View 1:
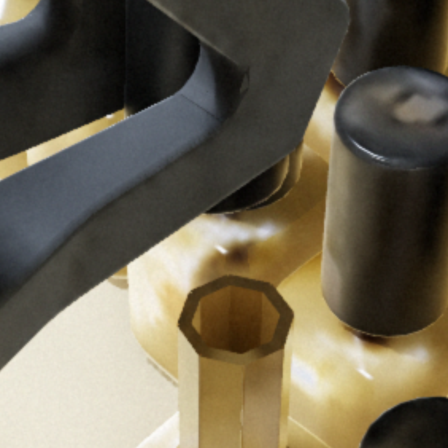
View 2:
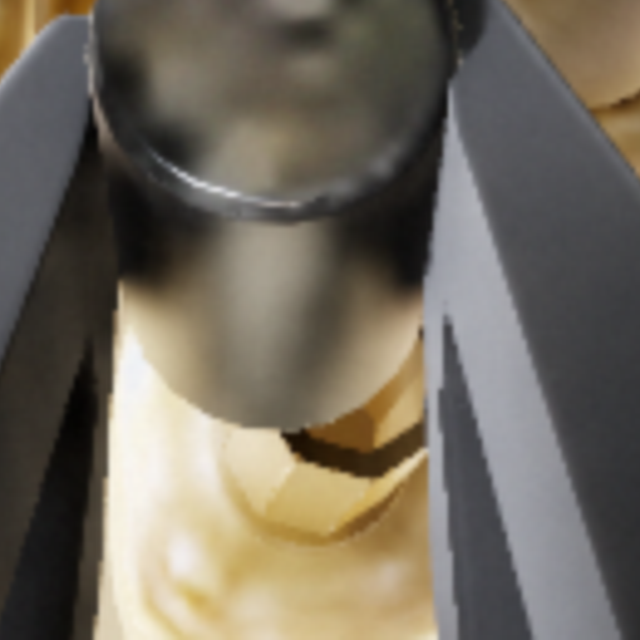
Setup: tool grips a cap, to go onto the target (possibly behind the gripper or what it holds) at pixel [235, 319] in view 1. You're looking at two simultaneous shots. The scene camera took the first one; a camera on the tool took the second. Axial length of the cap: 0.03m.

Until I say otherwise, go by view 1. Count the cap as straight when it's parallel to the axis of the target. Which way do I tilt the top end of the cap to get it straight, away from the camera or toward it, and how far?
Toward the camera, 9 degrees
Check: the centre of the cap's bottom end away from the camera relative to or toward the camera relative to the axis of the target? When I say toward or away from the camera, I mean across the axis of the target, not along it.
Away
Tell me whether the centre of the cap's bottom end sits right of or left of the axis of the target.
Left
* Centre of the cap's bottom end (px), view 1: [205, 167]
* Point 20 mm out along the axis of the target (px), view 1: [238, 182]
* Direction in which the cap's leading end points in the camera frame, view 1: [0.00, 0.72, 0.70]
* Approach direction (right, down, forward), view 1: [0.05, 0.60, 0.80]
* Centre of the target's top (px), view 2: [355, 369]
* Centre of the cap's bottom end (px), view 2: [274, 279]
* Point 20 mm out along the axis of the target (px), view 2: [402, 297]
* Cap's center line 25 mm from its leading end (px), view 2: [273, 76]
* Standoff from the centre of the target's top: 16 mm
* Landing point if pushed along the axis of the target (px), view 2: [249, 339]
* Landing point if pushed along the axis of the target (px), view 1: [205, 277]
